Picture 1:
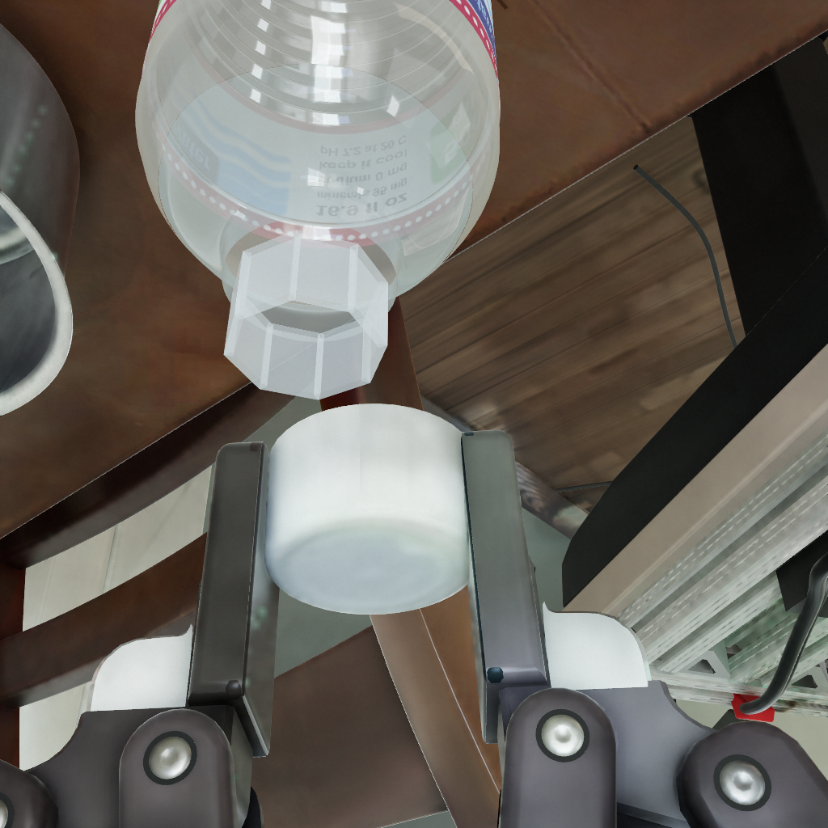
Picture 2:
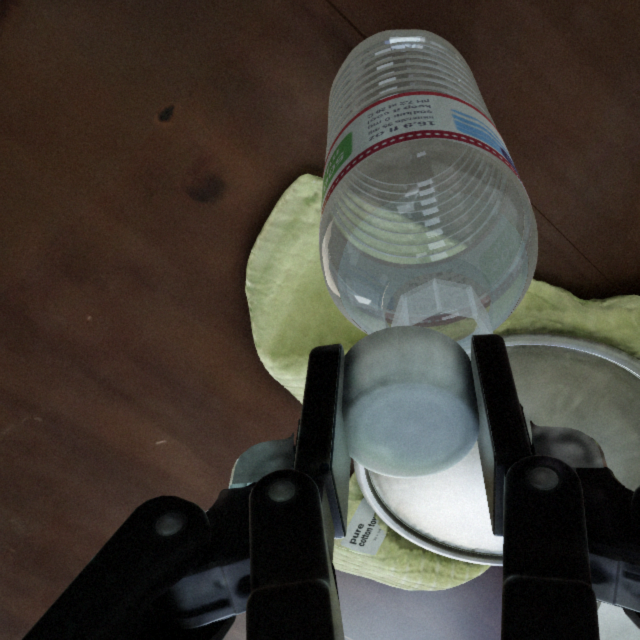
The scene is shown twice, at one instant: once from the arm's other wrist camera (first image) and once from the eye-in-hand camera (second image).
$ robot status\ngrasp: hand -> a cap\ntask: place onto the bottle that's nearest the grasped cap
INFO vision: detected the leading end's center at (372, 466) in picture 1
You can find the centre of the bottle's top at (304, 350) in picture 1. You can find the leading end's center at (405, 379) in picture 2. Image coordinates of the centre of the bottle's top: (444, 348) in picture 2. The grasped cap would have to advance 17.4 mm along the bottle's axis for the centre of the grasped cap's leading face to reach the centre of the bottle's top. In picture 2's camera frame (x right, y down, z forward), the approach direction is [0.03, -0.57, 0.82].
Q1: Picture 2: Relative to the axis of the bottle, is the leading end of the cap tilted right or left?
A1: Right

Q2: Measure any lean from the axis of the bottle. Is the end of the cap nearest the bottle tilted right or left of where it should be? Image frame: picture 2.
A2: right

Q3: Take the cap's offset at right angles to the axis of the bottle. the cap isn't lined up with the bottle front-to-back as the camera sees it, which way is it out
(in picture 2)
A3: forward, toward the camera

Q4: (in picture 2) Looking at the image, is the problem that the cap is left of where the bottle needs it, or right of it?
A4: It's left of it.

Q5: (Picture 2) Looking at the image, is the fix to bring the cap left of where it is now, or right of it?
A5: The fix is to bring it right.
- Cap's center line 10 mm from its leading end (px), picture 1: (373, 526)
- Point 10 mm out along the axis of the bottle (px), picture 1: (300, 403)
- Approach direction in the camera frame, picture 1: [-0.01, -0.80, 0.59]
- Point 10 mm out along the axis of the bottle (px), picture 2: (449, 374)
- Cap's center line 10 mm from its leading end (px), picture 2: (407, 409)
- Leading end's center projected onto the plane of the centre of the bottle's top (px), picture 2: (401, 333)
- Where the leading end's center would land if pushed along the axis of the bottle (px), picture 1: (374, 372)

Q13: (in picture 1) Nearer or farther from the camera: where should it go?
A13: nearer

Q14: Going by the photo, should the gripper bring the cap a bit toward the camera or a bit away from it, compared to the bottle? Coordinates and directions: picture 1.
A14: A bit toward the camera, 4.3 mm.
